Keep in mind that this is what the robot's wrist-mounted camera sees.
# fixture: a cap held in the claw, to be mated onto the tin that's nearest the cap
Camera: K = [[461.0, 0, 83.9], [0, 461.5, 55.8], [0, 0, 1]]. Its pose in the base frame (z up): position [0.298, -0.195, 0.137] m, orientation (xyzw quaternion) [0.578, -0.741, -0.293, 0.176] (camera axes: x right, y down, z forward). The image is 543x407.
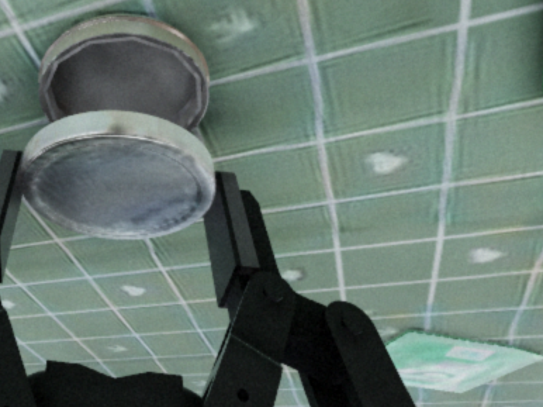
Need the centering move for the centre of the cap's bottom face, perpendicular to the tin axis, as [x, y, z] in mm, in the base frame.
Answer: [10.7, -4.2, 0.0]
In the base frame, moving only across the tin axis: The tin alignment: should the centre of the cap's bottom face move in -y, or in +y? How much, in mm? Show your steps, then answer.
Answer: Move right ≈ 1.5 mm, along [-0.24, -0.97, 0.00]
Move away from the camera ≈ -11.4 mm, along [-0.97, 0.24, 0.00]
y: 1.5 × -0.97 + -11.4 × 0.24 = -4.2 mm
So: -y, 4.2 mm
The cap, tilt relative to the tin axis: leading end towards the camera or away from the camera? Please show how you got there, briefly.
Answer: Leading end at (116, 172)
10 mm back along its center line: (115, 197)
If it were straight, that would be at (115, 196)
The difference has a component of 0.9 px away from the camera
At about 1.71 px/mm, that's 0.9 / 1.71 = 0.5 mm
Its back end leans asin(0.5 / 10) = 3° that way, so its leading end points towards the camera
So: Towards
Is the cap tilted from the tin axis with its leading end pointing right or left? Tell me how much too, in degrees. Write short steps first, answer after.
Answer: Leading end at (116, 172)
10 mm back along its center line: (115, 197)
If it were straight, that would be at (115, 196)
The difference has a component of 0.2 px left
At about 2.97 px/mm, that's 0.2 / 2.97 = 0.1 mm
Its back end leans asin(0.1 / 10) = 1° that way, so its leading end points right
So: Right, 1°
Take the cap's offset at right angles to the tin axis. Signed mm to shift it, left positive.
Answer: -1.5 mm
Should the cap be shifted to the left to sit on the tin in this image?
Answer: No
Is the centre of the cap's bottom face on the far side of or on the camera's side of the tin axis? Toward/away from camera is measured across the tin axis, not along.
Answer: Far side
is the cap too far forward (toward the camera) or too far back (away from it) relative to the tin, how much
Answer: too far back, 11.4 mm
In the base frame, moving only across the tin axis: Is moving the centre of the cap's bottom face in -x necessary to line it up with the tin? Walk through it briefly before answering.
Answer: Move right ≈ 1.5 mm, along [-0.24, -0.97, 0.00]
Move away from the camera ≈ -11.4 mm, along [-0.97, 0.24, 0.00]
x: 1.5 × -0.24 + -11.4 × -0.97 = 10.7 mm
So: No
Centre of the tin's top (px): (122, 100)
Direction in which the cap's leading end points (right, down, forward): [0.08, -0.68, 0.73]
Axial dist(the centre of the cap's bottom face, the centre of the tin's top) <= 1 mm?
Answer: No
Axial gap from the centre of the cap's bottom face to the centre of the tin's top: 24.2 mm
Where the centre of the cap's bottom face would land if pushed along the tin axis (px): (117, 121)
